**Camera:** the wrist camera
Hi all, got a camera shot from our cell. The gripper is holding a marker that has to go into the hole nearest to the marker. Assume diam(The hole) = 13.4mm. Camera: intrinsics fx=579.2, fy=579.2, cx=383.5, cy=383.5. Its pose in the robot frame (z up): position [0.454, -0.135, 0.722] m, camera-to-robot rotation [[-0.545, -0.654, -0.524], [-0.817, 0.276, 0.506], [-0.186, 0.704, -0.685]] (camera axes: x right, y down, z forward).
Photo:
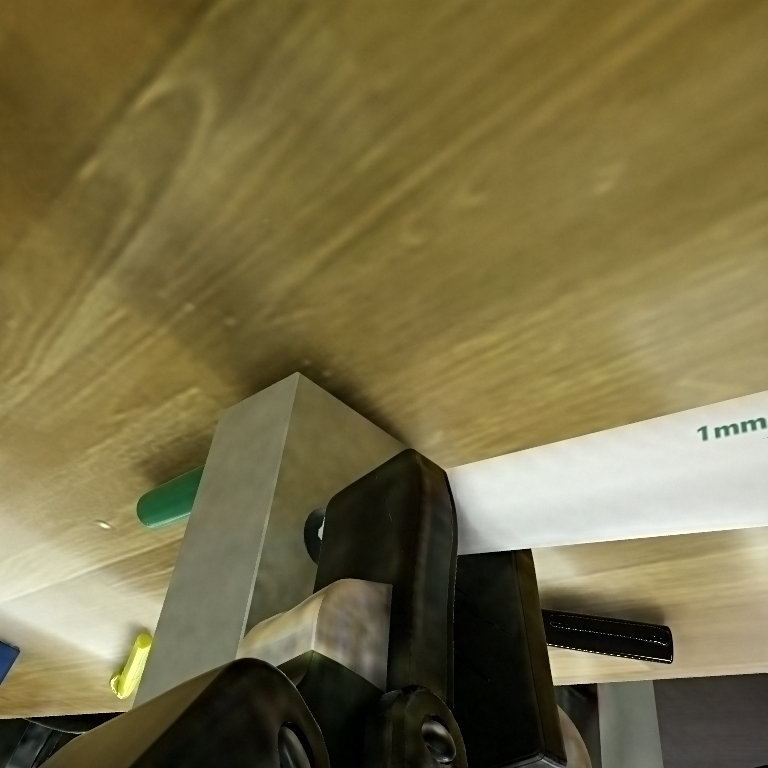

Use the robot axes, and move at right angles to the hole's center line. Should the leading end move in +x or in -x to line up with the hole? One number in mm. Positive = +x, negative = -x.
-3.6
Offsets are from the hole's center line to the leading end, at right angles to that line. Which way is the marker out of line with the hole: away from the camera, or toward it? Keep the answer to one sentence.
It is out of line toward the camera.
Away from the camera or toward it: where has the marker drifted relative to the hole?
Toward it
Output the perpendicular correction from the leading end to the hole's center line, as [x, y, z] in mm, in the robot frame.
[-3.6, -0.4, -1.6]
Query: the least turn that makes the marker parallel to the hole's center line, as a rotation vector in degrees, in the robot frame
[9, 1, -4]
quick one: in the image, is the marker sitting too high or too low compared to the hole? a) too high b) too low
a
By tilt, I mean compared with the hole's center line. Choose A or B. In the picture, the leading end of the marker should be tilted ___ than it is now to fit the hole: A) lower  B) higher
A
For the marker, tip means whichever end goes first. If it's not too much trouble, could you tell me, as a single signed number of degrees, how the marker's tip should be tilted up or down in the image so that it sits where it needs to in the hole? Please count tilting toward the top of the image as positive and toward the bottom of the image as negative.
-4°
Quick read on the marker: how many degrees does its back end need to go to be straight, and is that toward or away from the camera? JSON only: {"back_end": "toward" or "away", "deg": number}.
{"back_end": "away", "deg": 9}
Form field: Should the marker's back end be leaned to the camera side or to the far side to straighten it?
The back end should be leaned 9° to the far side.
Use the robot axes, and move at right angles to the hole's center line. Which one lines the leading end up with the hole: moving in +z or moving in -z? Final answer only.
-z
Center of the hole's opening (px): [326, 537]
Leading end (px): [321, 533]
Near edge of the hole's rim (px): [304, 544]
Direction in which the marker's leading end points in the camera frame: [-0.67, 0.28, 0.69]
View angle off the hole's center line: 46 degrees
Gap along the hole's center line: 2.4 mm
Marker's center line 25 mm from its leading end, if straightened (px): [412, 507]
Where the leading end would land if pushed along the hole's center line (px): [313, 536]
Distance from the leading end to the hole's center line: 4.0 mm
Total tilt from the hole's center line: 10 degrees
